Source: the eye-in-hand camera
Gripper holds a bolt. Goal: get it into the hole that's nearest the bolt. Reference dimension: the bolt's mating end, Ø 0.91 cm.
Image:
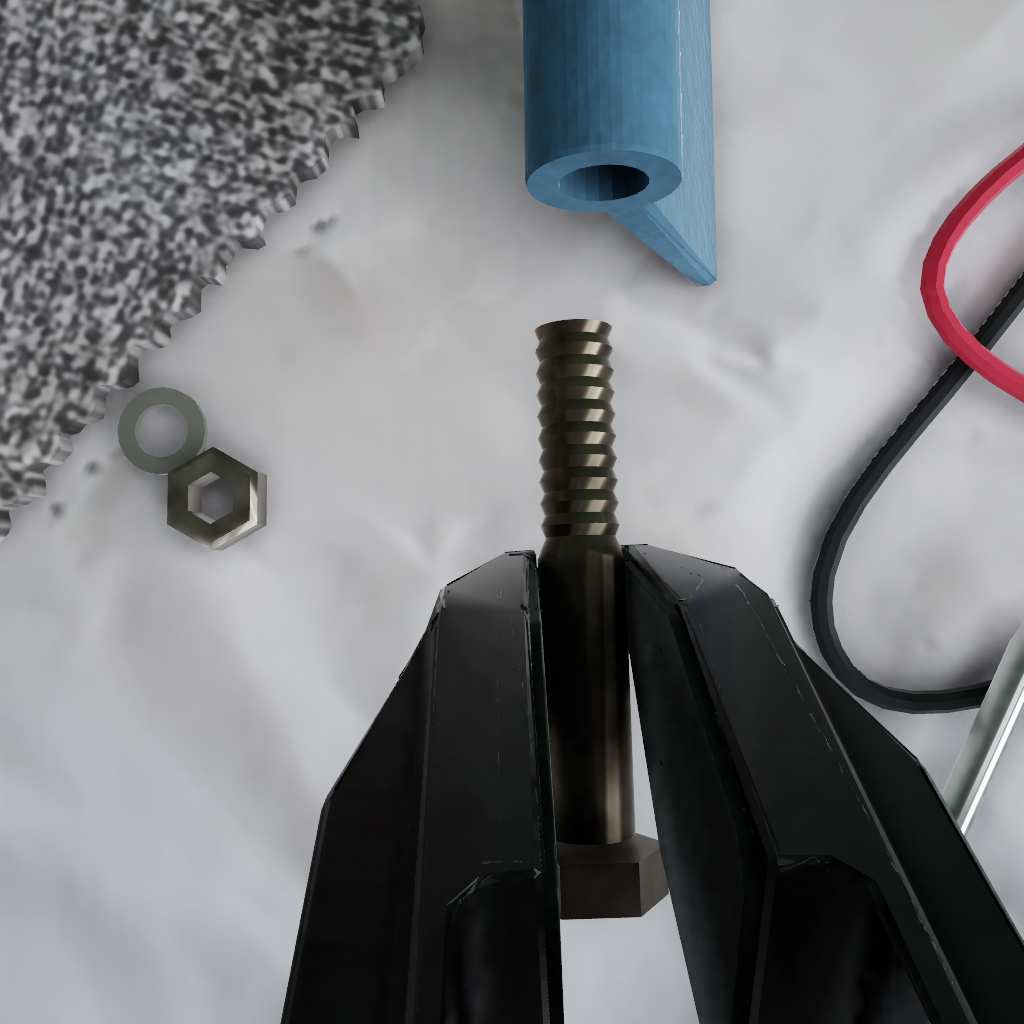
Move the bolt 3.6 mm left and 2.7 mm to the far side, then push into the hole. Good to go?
Not yet. That move goes the wrong way. Move the bolt 3.6 mm right and 2.7 mm to the far side. Then push it straight in.

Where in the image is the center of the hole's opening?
(603, 183)

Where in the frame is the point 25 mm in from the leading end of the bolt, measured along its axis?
(581, 562)

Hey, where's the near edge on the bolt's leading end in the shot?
(572, 319)

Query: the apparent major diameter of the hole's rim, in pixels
91 px

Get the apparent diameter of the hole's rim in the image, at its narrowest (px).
36 px

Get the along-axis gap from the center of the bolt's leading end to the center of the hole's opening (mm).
17.0 mm

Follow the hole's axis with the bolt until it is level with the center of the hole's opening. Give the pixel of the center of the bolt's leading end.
(570, 175)
